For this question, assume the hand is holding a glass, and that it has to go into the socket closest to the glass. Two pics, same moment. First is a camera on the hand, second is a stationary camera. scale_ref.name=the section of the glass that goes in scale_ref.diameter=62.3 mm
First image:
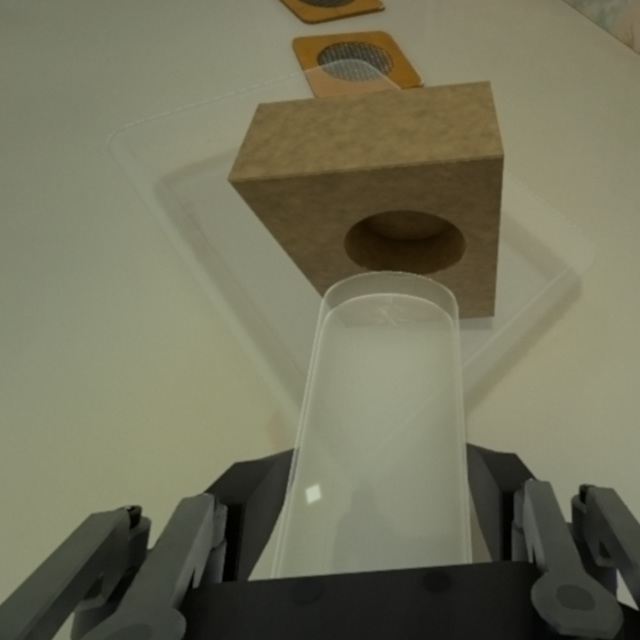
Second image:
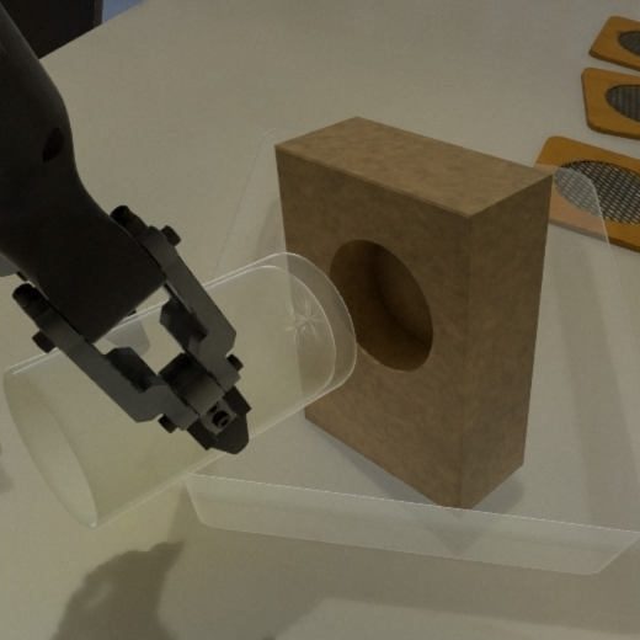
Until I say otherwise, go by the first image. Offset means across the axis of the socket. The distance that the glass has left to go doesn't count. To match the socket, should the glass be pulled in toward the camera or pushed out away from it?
Pushed out
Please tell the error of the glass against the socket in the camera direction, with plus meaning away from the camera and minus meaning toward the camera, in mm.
-8.7 mm
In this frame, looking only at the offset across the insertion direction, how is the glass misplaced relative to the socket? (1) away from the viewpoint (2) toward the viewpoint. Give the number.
2
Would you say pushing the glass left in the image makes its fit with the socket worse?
Yes
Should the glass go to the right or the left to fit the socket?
It should go to the right.
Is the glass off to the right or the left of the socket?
It's off to the left.
